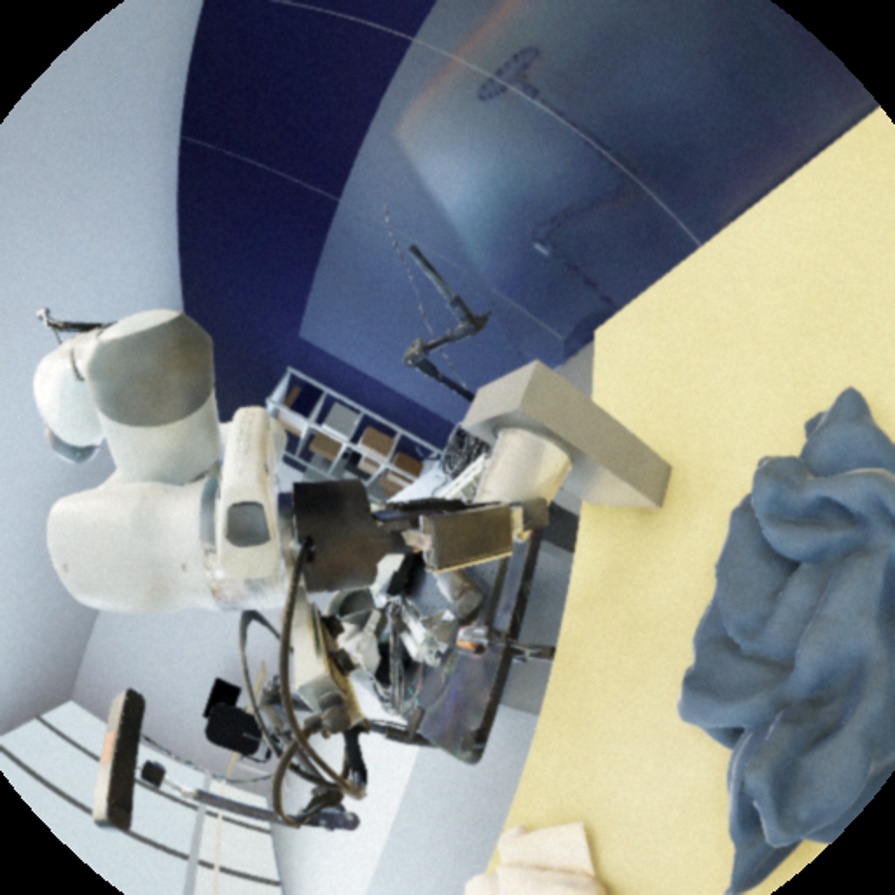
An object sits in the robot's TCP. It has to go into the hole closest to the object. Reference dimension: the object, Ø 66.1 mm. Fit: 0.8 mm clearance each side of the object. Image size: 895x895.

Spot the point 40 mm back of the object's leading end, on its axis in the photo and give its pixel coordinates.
[514, 493]
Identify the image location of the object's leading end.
[535, 450]
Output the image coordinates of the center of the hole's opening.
[532, 446]
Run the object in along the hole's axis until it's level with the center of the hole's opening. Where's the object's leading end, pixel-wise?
[537, 444]
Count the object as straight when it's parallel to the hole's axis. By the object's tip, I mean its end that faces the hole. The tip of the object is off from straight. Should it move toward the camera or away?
toward
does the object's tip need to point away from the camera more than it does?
no
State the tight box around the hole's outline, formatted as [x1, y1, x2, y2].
[495, 426, 569, 464]
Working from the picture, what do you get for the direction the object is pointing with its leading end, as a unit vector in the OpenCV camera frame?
[0.49, -0.83, 0.27]
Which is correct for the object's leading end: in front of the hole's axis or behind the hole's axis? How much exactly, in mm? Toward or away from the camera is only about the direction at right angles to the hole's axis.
Unclear from this view: somewhere between 18.0 mm in front and 1.0 mm behind. I'd look again from closer, or from another side.
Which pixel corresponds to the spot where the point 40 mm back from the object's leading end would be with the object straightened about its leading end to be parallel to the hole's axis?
[517, 495]
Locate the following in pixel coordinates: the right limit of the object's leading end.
[571, 468]
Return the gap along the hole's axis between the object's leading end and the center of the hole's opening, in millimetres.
5.7 mm
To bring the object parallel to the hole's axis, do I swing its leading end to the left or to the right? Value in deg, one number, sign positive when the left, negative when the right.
5
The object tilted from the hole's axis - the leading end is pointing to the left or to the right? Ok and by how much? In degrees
right, 5°
